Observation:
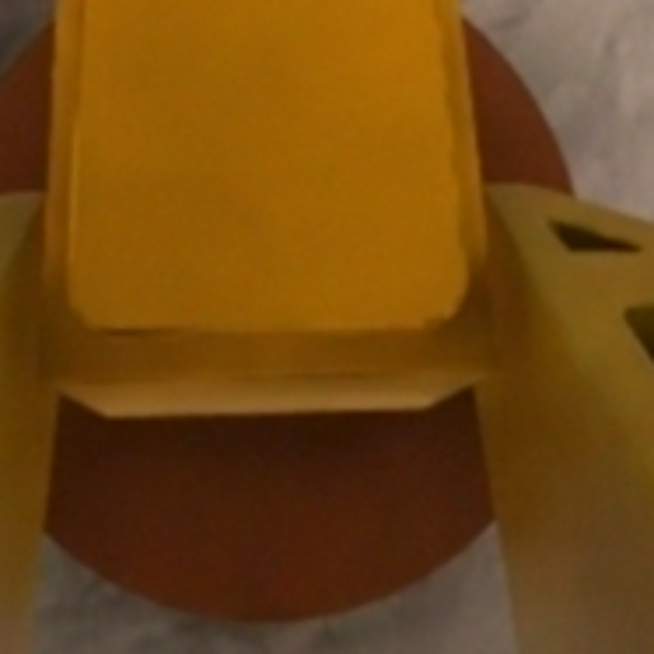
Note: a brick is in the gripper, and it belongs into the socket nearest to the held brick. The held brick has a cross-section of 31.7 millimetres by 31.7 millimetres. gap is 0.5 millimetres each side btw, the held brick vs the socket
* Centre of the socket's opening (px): (260, 249)
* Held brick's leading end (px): (261, 245)
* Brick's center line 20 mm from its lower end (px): (261, 202)
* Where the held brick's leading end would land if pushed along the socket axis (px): (261, 247)
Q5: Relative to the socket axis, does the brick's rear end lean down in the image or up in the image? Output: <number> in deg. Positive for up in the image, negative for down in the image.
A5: +7
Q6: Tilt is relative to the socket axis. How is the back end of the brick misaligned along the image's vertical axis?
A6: Tilted up
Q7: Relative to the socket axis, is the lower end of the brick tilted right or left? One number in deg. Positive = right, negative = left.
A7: -1
